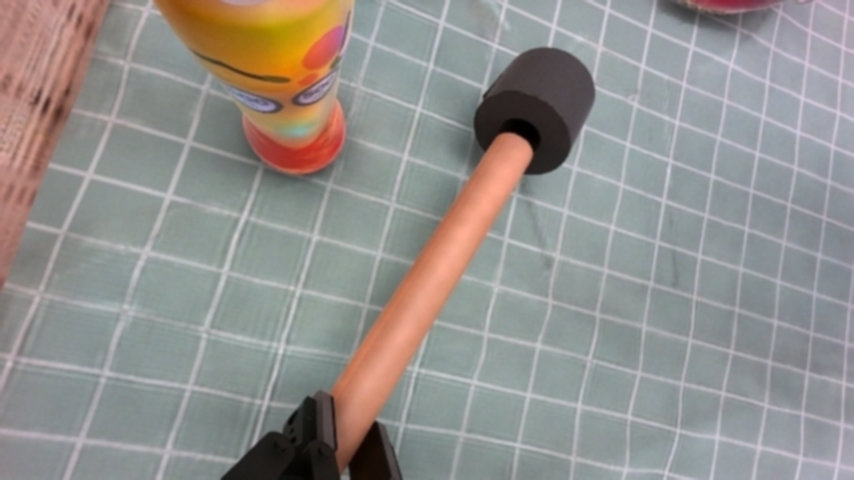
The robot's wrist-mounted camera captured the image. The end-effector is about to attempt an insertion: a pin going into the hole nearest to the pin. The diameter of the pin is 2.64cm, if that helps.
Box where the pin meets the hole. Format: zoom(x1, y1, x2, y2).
zoom(430, 90, 600, 260)
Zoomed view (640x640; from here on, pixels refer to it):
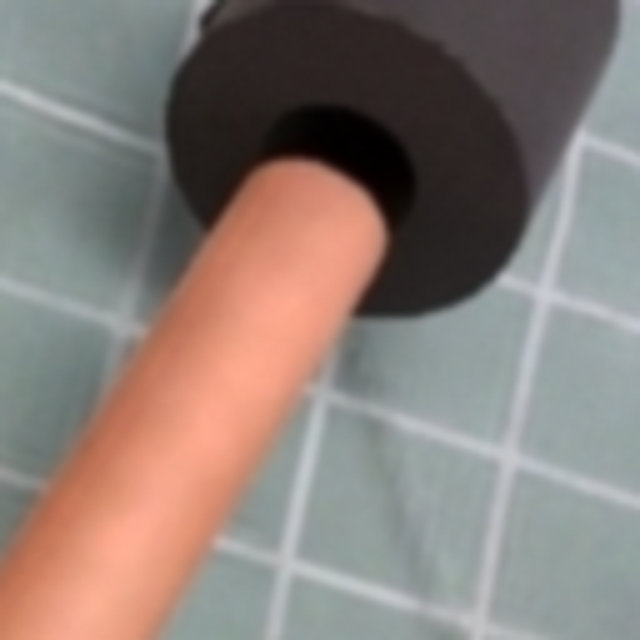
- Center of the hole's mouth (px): (335, 175)
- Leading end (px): (320, 209)
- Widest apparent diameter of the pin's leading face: 147 px
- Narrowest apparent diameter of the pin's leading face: 91 px
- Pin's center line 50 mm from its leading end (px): (177, 440)
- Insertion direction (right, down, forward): [0.49, -0.75, 0.45]
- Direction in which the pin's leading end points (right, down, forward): [0.52, -0.80, 0.30]
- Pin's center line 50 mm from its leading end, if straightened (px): (193, 418)
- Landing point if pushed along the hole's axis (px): (339, 178)

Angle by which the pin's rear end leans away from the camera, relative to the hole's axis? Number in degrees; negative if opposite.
9

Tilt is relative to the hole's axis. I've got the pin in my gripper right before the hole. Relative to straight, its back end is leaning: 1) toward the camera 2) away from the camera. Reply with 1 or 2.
2
